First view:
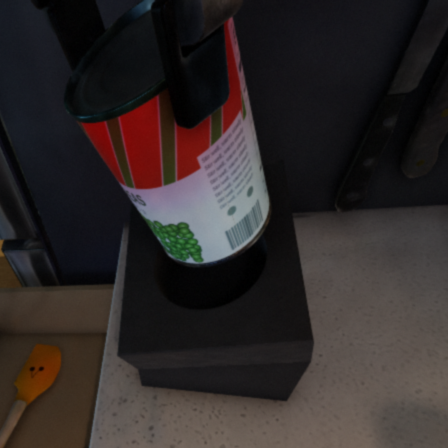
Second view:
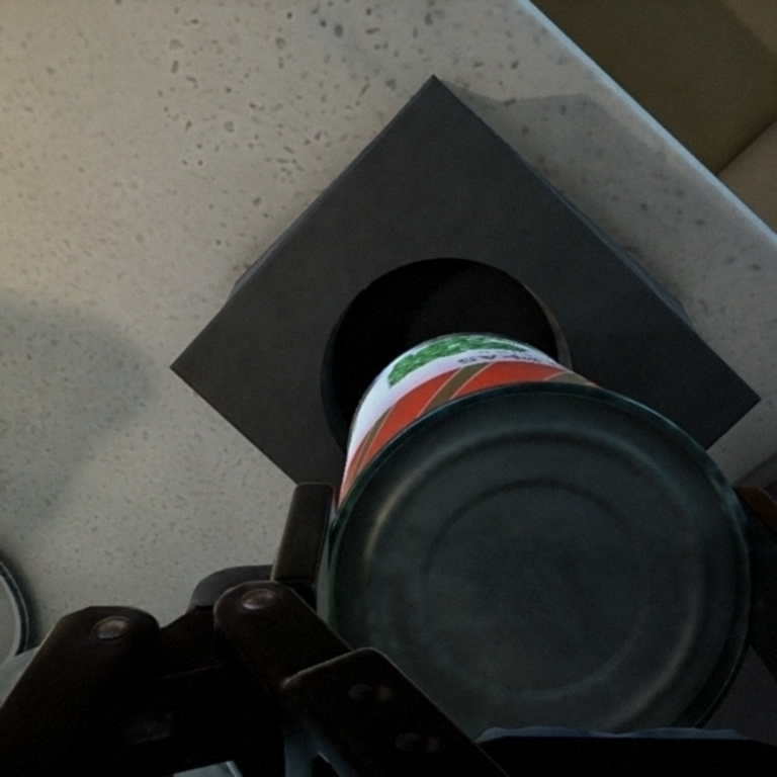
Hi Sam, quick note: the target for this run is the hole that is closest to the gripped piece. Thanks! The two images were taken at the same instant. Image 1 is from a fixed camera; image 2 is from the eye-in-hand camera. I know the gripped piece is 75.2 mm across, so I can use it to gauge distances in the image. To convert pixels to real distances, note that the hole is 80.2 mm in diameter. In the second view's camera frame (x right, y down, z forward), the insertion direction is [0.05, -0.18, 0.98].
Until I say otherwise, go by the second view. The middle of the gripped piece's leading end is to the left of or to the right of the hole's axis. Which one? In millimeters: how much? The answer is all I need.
8 mm right
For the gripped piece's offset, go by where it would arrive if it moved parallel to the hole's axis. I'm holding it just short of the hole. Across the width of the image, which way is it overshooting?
To the right.
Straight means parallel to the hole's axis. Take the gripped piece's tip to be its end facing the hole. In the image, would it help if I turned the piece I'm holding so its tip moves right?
Yes
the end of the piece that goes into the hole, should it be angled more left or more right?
right
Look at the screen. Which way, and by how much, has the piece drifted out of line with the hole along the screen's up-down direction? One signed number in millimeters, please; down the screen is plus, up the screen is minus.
+19 mm
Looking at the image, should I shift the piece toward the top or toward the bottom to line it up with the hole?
Shift it toward the top of the image.
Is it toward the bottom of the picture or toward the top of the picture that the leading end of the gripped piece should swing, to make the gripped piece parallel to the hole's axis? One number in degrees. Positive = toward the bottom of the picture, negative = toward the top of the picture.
-2
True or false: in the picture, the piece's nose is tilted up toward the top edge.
False
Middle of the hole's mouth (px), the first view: (206, 258)
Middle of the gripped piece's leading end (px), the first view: (211, 220)
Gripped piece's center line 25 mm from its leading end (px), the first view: (200, 194)
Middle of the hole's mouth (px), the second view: (445, 385)
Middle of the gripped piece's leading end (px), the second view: (471, 456)
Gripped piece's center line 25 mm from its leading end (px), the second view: (481, 476)
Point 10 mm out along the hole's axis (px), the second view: (445, 390)
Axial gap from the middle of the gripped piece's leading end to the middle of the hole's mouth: 18 mm
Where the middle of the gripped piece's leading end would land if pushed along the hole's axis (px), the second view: (469, 442)
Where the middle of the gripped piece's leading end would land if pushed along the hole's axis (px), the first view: (216, 235)
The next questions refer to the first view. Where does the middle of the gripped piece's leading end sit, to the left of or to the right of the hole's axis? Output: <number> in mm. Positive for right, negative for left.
+12
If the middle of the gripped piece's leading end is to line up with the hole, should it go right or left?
Left
